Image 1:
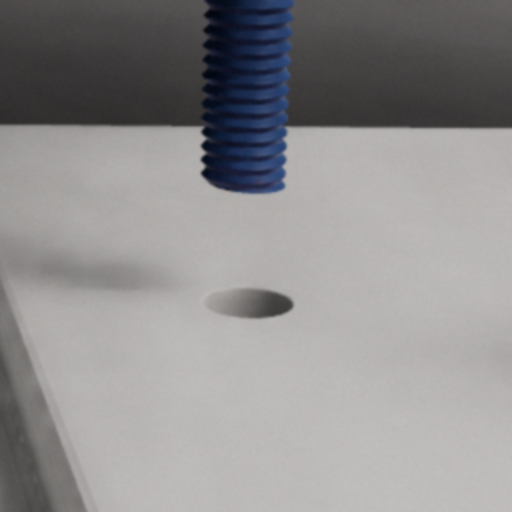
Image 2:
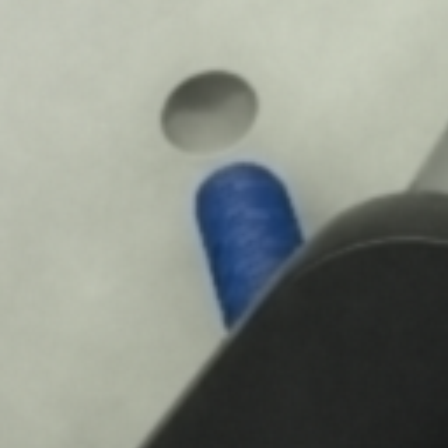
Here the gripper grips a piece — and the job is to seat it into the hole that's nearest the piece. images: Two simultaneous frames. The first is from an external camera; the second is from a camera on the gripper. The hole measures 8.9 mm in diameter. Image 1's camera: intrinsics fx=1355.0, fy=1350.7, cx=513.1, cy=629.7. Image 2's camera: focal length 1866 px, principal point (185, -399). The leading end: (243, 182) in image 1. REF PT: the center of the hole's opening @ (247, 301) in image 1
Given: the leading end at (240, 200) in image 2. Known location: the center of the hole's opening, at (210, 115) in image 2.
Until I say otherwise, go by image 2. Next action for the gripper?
It's lined up and straight, so push it straight in.
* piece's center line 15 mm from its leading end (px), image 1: (247, 19)
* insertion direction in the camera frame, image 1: [-0.10, 0.84, 0.53]
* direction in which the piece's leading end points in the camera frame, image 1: [-0.13, 0.84, 0.52]
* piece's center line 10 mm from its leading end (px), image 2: (265, 276)
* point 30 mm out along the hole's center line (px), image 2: (291, 342)
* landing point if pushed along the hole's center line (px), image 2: (211, 119)
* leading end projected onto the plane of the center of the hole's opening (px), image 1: (244, 300)
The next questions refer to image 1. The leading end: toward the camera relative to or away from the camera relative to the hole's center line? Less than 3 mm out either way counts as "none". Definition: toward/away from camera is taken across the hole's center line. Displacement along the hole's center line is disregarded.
none
